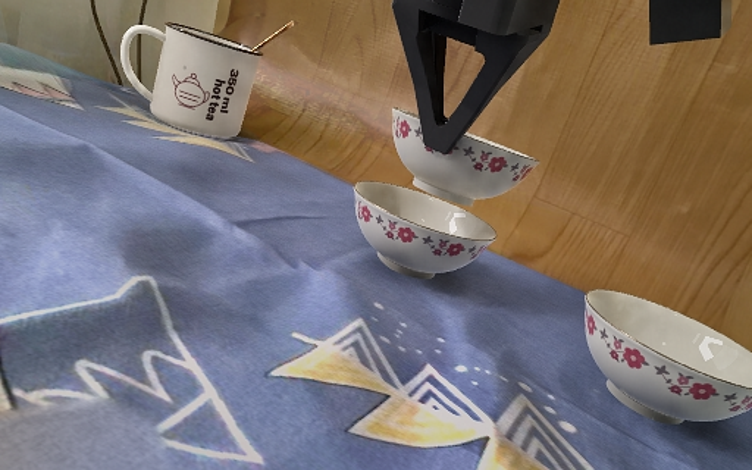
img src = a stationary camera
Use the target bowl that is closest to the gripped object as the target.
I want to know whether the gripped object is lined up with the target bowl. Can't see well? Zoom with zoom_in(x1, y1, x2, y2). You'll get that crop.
zoom_in(250, 10, 550, 310)
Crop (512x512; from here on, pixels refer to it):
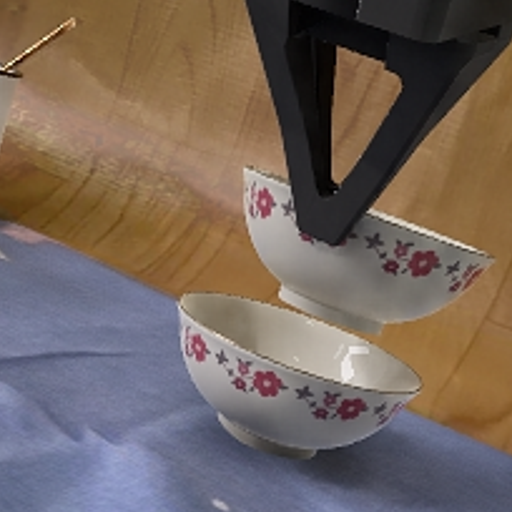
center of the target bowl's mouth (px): (300, 339)
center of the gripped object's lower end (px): (329, 314)
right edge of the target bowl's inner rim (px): (419, 382)
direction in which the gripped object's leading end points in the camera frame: [-0.34, 0.92, 0.22]
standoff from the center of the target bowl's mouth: 12.2 mm
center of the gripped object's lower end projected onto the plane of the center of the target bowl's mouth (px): (317, 346)
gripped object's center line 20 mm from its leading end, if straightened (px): (349, 260)
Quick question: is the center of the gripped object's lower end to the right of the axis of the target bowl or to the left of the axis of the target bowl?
right
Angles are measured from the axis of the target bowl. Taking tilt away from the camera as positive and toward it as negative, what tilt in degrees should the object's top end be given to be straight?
-3°
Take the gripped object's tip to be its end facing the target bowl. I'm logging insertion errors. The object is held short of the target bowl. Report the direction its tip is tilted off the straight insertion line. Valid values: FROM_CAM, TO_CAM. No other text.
TO_CAM
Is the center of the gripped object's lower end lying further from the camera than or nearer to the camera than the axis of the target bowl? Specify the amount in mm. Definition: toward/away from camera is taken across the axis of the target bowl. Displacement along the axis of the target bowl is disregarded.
Unclear from this view: somewhere between 14.0 mm nearer and 5.0 mm further. A closer look or another angle would help.
